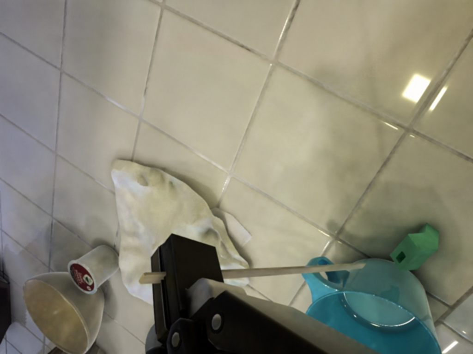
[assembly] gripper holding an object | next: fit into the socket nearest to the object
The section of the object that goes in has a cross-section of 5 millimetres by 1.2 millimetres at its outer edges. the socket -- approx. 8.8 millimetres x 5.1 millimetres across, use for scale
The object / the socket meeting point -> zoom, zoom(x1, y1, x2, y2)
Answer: zoom(310, 190, 430, 310)
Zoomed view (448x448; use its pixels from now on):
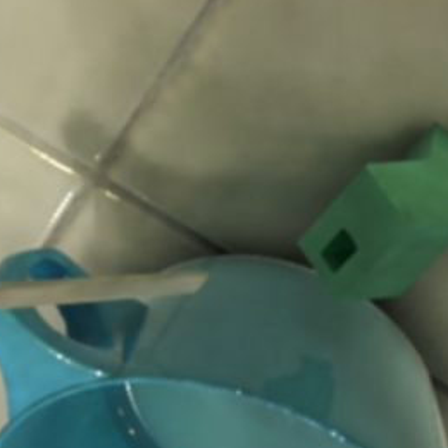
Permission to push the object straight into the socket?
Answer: Not yet. Swing the object's rear end 26° further from the camera, pivoting on its leading end. Twist it 9° clockwise, as seen from its rear end. Shift the object 2.9 mm toward the top of the picture. Then slide it straight in.
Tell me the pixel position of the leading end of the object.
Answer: (199, 281)
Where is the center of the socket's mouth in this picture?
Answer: (338, 250)
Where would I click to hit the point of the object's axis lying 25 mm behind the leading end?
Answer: (137, 285)
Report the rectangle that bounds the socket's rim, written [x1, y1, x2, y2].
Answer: [319, 226, 358, 274]
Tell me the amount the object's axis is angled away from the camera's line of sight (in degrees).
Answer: 24
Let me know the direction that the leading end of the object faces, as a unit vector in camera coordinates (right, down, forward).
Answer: [0.67, 0.15, 0.73]
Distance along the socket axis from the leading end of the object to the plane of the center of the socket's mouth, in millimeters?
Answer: 34.5 mm
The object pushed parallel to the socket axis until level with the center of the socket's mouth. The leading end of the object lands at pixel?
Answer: (341, 266)
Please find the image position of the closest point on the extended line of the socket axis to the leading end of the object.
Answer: (197, 265)
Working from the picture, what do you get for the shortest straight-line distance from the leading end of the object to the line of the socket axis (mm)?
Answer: 2.9
